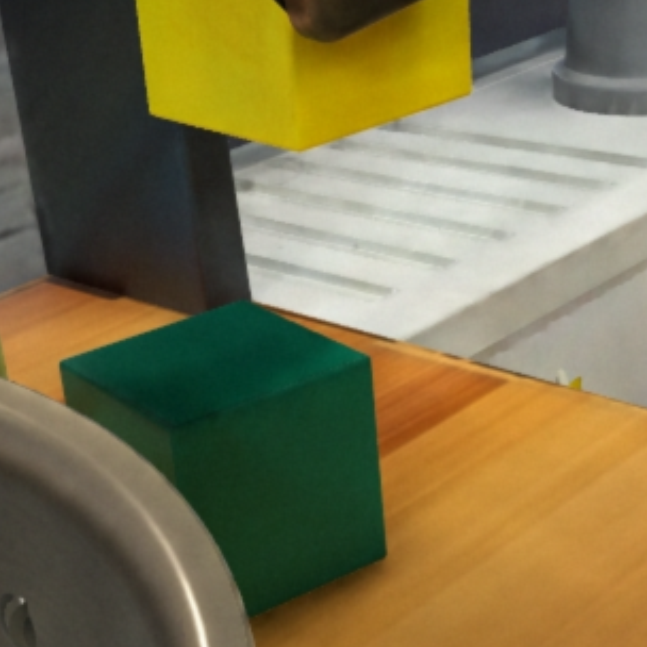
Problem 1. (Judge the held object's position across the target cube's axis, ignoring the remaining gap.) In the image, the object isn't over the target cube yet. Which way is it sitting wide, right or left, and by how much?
Right, 15.6 mm
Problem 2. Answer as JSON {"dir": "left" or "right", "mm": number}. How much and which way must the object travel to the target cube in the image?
{"dir": "left", "mm": 15.6}
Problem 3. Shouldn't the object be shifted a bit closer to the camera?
Yes
